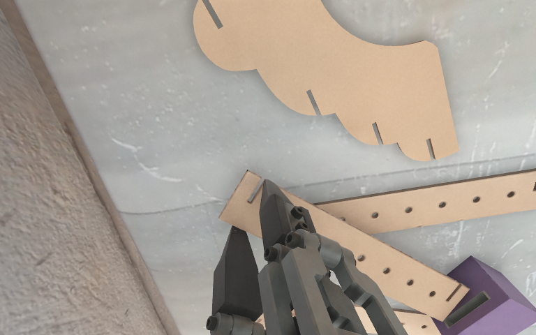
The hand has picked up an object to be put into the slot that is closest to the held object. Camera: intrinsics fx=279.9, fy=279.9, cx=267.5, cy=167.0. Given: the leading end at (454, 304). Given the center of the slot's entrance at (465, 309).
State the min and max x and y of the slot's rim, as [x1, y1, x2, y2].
[444, 291, 488, 327]
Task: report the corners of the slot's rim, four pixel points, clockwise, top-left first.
(444, 319), (482, 291), (488, 299), (449, 327)
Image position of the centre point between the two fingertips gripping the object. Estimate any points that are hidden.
(253, 201)
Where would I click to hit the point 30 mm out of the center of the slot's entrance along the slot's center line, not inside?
(439, 297)
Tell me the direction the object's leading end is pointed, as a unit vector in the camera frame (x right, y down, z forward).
[0.84, 0.46, 0.28]
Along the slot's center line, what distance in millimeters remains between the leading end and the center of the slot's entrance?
3.7 mm
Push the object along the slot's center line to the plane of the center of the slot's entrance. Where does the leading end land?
(457, 305)
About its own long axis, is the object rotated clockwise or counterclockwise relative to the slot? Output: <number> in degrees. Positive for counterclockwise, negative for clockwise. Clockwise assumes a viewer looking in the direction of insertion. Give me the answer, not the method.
12
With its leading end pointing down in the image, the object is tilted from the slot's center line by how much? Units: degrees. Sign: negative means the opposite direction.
0
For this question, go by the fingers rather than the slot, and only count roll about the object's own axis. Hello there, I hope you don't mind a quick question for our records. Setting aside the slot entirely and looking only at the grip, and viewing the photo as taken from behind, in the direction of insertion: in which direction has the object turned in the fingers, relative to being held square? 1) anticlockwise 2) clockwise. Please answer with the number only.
1
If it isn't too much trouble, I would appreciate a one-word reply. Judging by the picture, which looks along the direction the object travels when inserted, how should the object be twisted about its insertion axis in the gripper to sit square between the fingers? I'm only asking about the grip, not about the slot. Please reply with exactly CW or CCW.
CW
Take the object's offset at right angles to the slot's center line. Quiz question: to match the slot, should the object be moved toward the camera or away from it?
Toward it
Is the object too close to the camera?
No.
